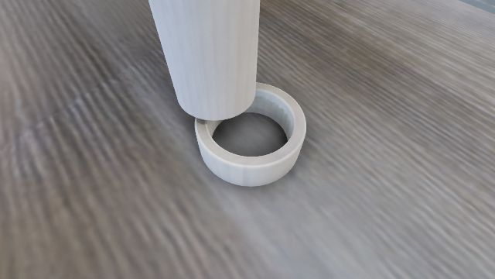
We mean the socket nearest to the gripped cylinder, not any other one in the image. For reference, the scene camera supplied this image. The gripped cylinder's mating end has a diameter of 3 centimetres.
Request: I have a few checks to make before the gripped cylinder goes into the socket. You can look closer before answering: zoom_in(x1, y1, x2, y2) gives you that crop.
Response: zoom_in(110, 0, 370, 260)
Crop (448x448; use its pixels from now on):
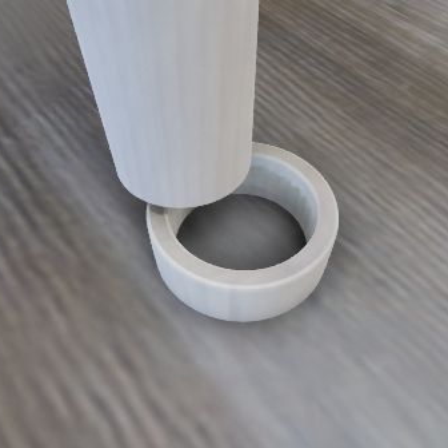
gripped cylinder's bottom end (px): [184, 158]
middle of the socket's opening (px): [242, 204]
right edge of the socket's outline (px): [318, 201]
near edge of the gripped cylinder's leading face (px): [183, 208]
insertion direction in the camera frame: [-0.02, 0.58, 0.81]
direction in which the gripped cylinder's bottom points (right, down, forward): [-0.02, 0.60, 0.80]
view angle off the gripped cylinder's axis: 49 deg
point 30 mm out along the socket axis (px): [247, 82]
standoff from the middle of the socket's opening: 4 mm
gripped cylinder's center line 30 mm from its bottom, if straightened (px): [168, 23]
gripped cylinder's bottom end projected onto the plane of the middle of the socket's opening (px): [185, 170]
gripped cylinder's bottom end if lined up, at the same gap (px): [243, 192]
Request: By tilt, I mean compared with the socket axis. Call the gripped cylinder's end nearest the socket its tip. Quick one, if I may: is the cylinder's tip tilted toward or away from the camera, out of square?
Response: Toward
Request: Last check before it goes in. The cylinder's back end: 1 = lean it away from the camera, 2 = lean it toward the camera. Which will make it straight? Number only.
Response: 2
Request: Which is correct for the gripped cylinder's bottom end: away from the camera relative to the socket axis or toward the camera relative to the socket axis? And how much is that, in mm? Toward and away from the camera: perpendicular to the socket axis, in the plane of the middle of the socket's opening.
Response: away, 11 mm
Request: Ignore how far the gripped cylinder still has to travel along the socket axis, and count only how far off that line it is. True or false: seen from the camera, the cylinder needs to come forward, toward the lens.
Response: True
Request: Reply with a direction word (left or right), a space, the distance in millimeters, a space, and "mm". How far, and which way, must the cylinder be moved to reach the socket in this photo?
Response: right 12 mm
